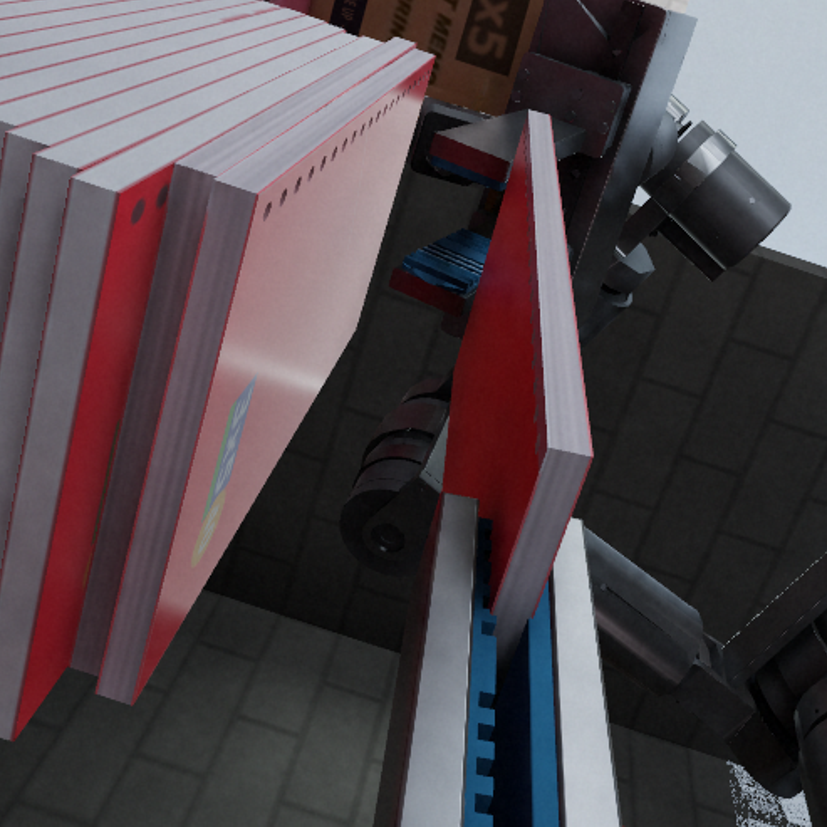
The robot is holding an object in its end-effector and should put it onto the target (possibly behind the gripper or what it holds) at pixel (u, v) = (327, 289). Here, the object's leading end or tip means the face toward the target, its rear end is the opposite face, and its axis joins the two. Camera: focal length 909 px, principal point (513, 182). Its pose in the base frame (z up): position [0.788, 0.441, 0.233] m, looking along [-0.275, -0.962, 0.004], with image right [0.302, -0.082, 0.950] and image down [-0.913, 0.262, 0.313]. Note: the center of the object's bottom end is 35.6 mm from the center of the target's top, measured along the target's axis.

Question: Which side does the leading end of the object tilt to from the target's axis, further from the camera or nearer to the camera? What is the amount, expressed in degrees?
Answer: 5° nearer
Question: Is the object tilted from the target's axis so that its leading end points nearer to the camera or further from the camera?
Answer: Nearer
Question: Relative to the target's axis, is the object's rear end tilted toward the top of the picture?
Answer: Yes
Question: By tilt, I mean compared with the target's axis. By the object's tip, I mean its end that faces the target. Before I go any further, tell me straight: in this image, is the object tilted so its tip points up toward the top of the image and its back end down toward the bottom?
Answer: No
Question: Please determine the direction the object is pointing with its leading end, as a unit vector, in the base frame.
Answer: [-0.05, 0.12, -0.99]
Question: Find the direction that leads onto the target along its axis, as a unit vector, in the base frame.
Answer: [0.00, 0.00, -1.00]
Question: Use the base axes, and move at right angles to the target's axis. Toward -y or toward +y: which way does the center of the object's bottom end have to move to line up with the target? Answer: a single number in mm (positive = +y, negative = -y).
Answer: -0.5
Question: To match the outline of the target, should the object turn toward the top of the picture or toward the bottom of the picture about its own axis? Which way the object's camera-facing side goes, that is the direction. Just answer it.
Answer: Up
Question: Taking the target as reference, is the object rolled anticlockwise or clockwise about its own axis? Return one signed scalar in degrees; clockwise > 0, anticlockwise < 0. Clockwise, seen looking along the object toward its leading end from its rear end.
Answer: -6
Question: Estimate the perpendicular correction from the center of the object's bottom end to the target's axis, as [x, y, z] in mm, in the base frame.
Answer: [10.9, -0.5, 0.0]
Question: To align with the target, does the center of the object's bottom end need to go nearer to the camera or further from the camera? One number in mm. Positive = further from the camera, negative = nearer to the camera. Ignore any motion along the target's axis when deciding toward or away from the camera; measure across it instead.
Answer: -4.6
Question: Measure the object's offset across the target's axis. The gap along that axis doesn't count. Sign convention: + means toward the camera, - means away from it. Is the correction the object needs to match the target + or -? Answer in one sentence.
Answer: The correction is +.
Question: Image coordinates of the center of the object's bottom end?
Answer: (481, 393)
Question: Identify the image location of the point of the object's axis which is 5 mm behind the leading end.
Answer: (505, 398)
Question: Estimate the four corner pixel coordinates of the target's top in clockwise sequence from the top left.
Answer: (259, 192), (437, 54), (356, 330), (130, 710)
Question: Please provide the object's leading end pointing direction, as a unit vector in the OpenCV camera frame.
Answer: [-0.97, -0.24, -0.10]
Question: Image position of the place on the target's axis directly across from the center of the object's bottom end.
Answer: (498, 345)
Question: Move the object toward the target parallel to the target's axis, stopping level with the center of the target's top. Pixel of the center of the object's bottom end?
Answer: (313, 337)
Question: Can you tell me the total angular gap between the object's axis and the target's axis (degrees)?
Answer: 7
